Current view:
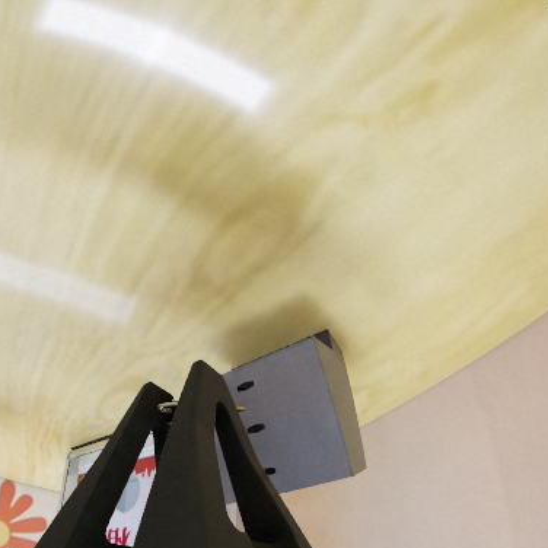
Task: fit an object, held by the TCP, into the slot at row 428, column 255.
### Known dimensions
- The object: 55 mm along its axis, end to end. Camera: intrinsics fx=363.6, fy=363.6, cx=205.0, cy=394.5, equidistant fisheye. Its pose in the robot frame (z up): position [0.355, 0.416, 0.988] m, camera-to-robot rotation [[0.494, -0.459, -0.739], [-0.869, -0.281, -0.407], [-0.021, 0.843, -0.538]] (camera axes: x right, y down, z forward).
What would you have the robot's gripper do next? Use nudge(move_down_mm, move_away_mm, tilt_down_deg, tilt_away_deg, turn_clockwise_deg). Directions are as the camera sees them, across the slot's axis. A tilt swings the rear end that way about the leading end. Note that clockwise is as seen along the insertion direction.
nudge(8.6, 3.3, -3, 1, 0)
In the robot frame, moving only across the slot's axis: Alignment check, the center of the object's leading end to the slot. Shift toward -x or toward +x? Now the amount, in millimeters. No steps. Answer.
-x, 6.5 mm
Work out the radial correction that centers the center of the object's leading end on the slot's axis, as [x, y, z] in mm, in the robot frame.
[-6.5, -0.2, 6.5]
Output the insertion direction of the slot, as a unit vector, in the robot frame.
[-0.35, -0.86, -0.38]
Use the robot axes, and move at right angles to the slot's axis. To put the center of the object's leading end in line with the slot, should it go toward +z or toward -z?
+z
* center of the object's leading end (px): (243,409)
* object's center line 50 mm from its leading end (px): (169,410)
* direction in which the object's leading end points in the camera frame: [0.57, 0.03, 0.82]
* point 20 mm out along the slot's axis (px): (235,428)
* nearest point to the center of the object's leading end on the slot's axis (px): (235,428)
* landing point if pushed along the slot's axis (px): (262,411)
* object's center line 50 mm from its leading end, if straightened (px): (169,402)
